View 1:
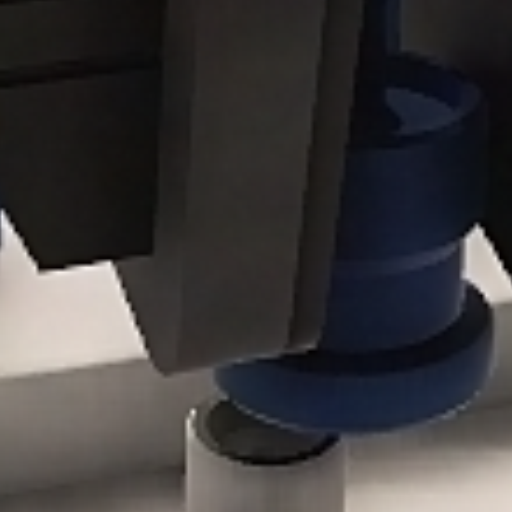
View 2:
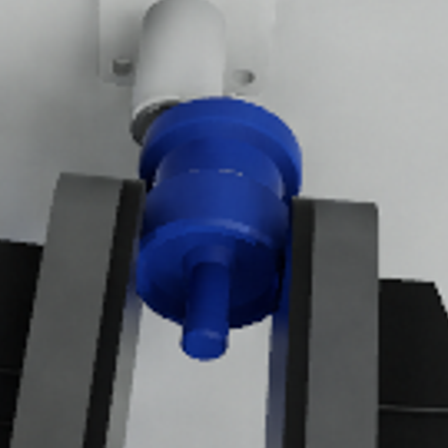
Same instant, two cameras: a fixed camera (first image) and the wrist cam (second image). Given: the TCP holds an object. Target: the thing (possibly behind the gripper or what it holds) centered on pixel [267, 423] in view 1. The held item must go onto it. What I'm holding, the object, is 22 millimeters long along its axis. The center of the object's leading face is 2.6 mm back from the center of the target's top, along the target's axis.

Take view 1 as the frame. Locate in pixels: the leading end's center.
(352, 368)

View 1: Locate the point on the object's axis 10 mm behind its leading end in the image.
(352, 189)

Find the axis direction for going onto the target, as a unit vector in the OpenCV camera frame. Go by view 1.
[-0.08, 0.88, 0.47]

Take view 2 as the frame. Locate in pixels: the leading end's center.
(221, 156)

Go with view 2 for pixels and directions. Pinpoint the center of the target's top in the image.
(173, 131)

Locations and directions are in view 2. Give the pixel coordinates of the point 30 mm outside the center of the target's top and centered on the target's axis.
(147, 410)

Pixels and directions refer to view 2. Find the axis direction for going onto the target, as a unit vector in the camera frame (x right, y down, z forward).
[0.00, -0.67, 0.75]

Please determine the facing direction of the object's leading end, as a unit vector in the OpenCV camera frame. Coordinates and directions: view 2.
[0.02, -0.60, 0.80]

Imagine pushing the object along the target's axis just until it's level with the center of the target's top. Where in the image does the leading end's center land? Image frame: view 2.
(222, 136)

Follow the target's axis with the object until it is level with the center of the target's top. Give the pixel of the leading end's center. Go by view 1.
(350, 410)

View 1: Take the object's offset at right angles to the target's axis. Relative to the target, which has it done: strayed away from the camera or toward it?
away

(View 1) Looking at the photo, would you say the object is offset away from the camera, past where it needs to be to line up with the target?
Yes

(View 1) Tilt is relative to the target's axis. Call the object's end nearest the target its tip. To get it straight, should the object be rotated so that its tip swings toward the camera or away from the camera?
Away from the camera

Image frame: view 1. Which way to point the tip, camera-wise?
Away from the camera.

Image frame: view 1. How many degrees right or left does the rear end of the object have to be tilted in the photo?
3° right.

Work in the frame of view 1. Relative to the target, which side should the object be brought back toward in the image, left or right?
Left

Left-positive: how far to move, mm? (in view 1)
4 mm
